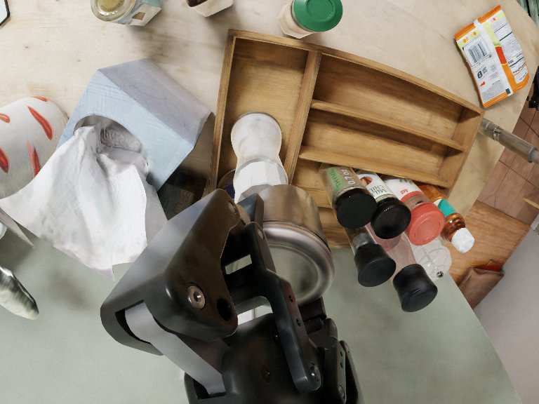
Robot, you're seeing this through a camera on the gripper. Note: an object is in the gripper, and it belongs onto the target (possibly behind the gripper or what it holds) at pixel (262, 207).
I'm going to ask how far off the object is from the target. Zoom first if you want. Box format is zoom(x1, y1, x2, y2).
zoom(210, 140, 360, 290)
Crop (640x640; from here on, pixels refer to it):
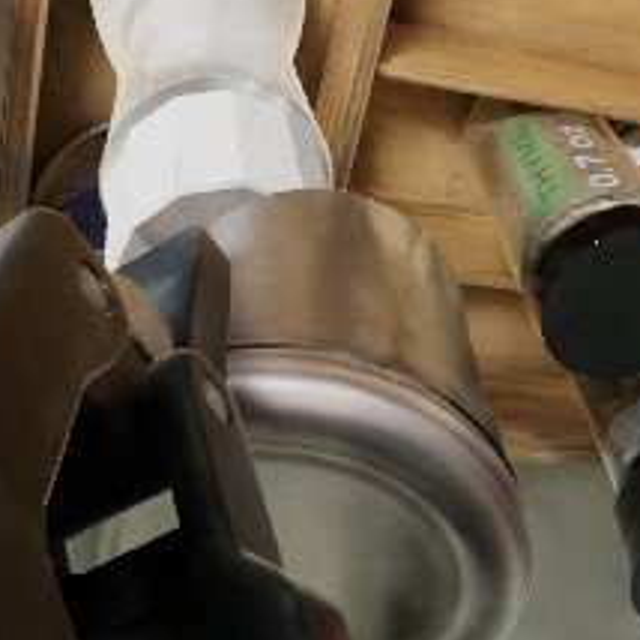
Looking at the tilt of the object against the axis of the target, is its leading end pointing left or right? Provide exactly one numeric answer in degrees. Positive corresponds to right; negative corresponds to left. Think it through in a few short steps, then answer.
Leading end at (319, 313)
50 mm back along its center line: (289, 526)
If it were straight, that would be at (363, 526)
The difference has a component of 73.1 px left
At about 7.46 px/mm, that's 73.1 / 7.46 = 9.8 mm
Its rear end leans asin(9.8 / 50) = 11° that way, so its leading end points right
Answer: 11
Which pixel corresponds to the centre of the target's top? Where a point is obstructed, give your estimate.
(226, 287)
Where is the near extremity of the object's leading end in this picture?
(303, 185)
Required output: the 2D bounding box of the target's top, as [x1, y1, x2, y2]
[105, 179, 346, 382]
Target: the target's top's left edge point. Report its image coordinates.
(107, 305)
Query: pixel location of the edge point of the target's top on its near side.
(207, 181)
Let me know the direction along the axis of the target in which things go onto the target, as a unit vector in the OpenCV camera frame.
[-0.07, -0.54, 0.84]
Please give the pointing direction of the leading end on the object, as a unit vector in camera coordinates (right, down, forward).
[0.12, -0.53, 0.84]
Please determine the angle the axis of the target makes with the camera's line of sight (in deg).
34
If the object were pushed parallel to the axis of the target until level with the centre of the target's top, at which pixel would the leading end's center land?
(311, 275)
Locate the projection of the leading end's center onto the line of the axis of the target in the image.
(230, 325)
